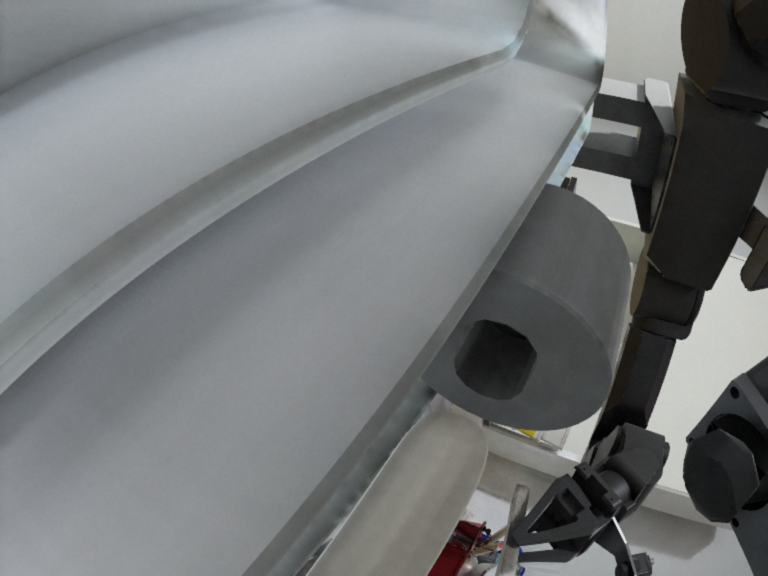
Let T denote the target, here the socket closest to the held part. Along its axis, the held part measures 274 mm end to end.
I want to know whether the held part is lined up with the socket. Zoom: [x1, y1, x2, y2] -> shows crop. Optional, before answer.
[220, 216, 580, 576]
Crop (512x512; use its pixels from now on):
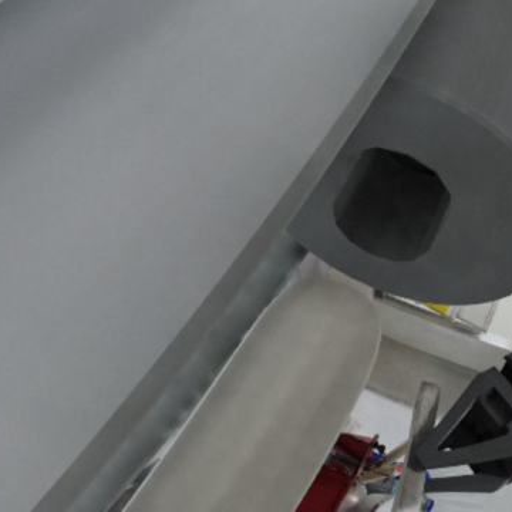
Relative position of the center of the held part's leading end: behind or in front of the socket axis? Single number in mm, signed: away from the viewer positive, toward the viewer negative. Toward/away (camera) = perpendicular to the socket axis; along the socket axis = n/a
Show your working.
Leading end at [342, 301], socket at [387, 211]
Gap along the axis ≈ 14.7 mm
Pushed straight in, it lands at [383, 221]
Its miss has a component of 10.4 px away from the viewer
Scale that way ≈ 3.75 px/mm
Offset = 10.4 / 3.75 = 2.8 mm
Final answer: +2.8
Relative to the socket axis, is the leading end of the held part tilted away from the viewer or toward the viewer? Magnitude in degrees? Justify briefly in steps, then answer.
If it were straight, the held part would be seen about 66° from end-on
It's seen about 68° from end-on
Its back end leans 68 - 66 = 2° away from the viewer, so its leading end points toward the viewer
Final answer: 2° toward
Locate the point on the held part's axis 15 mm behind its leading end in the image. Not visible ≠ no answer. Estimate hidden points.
[287, 394]
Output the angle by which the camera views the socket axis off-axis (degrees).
56
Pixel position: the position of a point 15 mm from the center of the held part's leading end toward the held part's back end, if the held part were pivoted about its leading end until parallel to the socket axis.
[289, 394]
